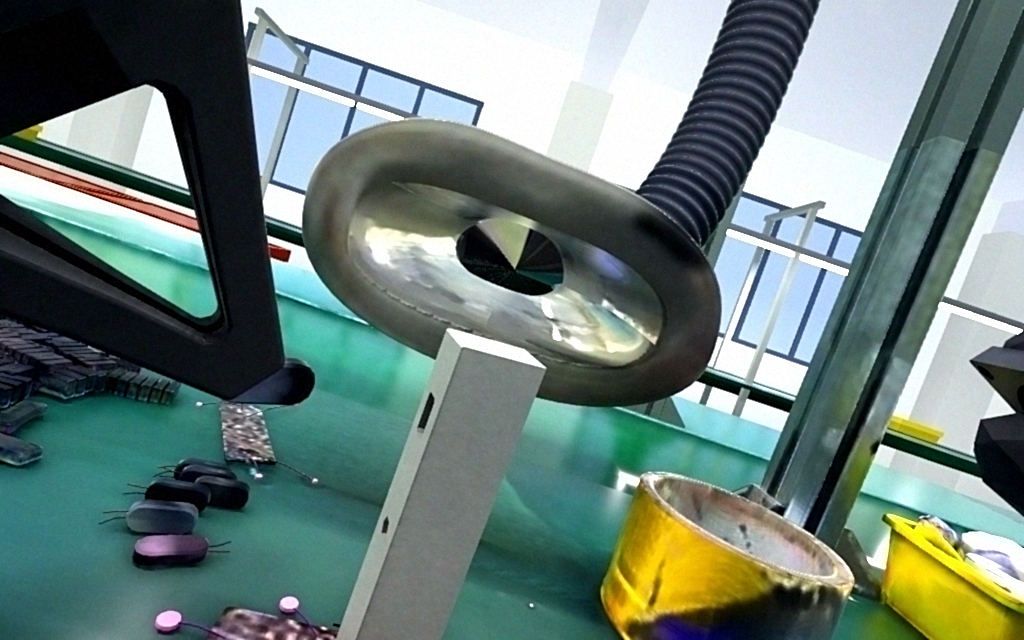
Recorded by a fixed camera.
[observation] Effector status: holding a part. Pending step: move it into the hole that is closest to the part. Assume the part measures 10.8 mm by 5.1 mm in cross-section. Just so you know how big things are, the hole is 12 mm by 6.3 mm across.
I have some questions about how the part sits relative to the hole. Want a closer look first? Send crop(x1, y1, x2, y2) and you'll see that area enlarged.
crop(240, 280, 490, 530)
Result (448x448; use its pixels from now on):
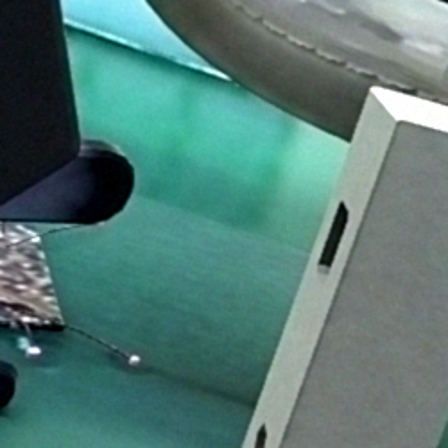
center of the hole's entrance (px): [332, 242]
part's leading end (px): [129, 184]
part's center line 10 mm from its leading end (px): [52, 179]
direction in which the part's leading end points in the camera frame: [0.75, 0.14, 0.64]
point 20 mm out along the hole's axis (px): [197, 215]
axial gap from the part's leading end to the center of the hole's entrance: 2.95 cm
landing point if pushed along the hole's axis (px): [330, 226]
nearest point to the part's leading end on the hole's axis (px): [126, 201]
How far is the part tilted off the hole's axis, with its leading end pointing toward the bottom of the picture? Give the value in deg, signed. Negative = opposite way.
-8.0
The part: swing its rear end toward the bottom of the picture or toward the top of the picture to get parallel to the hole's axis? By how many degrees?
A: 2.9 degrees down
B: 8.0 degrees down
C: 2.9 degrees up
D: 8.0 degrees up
D
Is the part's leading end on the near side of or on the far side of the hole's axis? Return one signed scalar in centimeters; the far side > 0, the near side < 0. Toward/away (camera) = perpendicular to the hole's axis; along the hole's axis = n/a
0.25
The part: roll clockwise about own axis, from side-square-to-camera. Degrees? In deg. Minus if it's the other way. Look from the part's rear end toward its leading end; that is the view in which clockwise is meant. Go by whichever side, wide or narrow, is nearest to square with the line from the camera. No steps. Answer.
22.7
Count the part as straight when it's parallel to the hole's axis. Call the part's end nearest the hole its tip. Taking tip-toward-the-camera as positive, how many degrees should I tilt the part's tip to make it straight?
14.4 degrees
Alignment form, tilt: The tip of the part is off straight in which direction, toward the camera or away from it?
The tip is off straight by 14.4° away from the camera.
